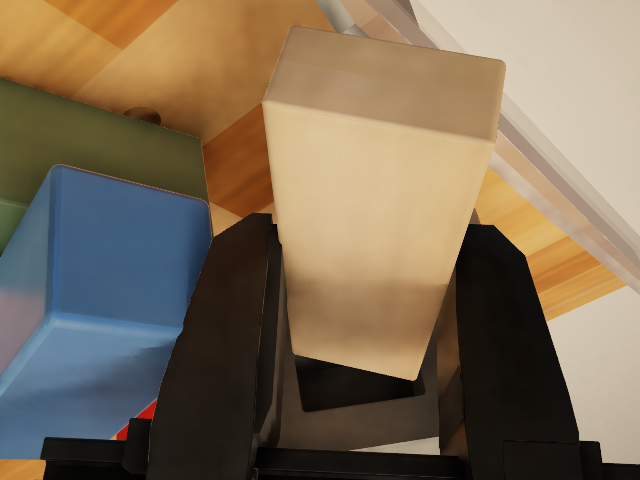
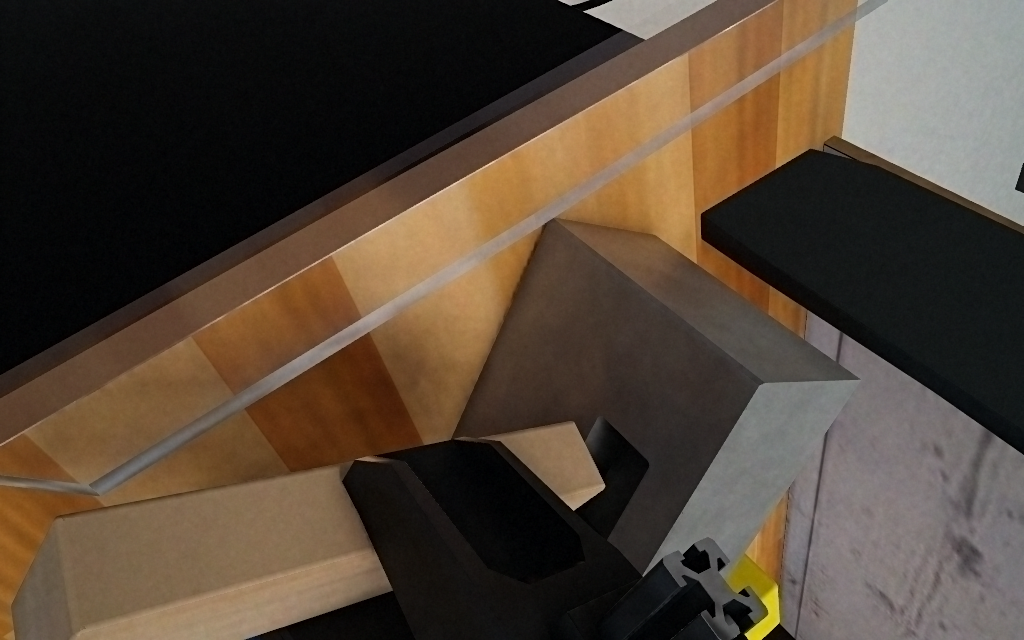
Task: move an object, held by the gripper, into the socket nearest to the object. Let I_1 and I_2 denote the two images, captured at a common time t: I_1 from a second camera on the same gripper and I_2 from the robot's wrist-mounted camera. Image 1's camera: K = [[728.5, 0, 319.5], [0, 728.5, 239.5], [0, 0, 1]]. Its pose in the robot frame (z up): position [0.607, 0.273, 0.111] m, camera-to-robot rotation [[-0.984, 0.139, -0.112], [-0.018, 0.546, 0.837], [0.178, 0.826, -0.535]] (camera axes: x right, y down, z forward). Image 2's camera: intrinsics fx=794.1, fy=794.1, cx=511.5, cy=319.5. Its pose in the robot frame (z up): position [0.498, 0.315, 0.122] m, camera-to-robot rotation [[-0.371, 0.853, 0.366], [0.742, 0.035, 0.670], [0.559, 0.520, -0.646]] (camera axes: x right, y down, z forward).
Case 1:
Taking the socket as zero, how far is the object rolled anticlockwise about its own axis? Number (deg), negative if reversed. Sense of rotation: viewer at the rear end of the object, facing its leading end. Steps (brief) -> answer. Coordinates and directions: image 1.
Across its leading end, its midline runs from (299, 326) to (421, 353)
Matched to the socket, that would run from (297, 349) to (420, 330)
So it's rolled about 23° clockwise
Answer: -23

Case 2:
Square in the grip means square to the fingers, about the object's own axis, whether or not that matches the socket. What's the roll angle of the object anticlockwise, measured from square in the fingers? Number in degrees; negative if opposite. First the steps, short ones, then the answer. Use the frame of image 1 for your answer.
Across its leading end, its midline runs from (299, 326) to (421, 353)
Square in the fingers, that would run from (297, 337) to (422, 342)
So it's rolled about 11° clockwise
Answer: -11

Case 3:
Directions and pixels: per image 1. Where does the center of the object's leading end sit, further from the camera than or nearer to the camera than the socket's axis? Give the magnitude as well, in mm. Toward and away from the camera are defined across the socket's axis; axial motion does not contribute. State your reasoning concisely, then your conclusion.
Image 1: leading end at (359, 339), socket at (359, 372)
Image 2: leading end at (546, 486), socket at (592, 495)
Let g be the gap along the axis, d the offset away from image 1's camera, and s the offset to the right in image 1
s ≈ -1.1 mm
In image 1 it looks 7.5 mm out along the axis: 0.39 g + 0.92 d + 0.01 s = 7.5
In image 2 it looks 8.7 mm out along the axis: 0.68 g + 0.28 d - 0.68 s = 8.7
Solving: g = 10.1 mm, d = 3.9 mm
Answer: 3.9 mm further

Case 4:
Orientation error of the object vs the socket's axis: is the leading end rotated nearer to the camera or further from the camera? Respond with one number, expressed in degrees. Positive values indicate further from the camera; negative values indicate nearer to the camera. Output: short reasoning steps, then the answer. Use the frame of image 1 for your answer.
If it were straight, the object would be seen about 26° from end-on
It's seen about 23° from end-on
Its rear end leans 26 - 23 = 3° nearer to the camera, so its leading end points further from the camera
Answer: 3

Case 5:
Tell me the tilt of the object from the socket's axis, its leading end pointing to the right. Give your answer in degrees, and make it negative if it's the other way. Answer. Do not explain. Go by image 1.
1
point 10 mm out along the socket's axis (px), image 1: (361, 355)
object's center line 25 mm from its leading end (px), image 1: (365, 291)
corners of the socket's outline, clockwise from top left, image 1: (293, 351), (411, 335), (426, 394), (302, 413)
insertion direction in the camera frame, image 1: [-0.02, 0.55, 0.84]
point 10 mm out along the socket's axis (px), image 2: (558, 501)
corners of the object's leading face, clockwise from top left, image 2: (493, 486), (575, 418), (608, 486), (520, 549)
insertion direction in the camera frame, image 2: [0.74, 0.04, 0.67]
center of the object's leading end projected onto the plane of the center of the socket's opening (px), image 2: (581, 481)
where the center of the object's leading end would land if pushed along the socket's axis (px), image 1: (356, 357)

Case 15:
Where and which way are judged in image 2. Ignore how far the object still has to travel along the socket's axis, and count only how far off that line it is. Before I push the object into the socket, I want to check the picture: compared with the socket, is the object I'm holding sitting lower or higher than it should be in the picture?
higher

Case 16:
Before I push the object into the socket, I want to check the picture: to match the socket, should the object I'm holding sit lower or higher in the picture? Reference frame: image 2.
lower
